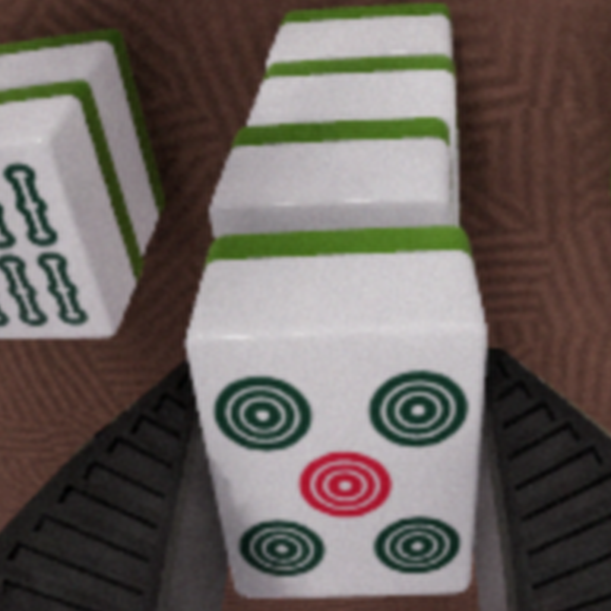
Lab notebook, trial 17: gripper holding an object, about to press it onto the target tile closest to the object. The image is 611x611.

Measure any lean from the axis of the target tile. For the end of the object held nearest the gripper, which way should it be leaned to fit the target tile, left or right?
left

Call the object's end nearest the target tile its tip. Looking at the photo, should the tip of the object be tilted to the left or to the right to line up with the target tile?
To the right.

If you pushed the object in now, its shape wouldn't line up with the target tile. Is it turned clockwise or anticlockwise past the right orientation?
It's turned clockwise past it.

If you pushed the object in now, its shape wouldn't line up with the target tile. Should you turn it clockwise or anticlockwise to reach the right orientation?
Turn it anticlockwise.

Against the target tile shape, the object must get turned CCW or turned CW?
CCW

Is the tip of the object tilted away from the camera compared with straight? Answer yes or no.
yes

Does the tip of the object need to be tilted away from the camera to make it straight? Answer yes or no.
no

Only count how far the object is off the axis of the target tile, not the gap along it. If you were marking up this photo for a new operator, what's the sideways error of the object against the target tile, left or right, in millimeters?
Right, 1.7 mm
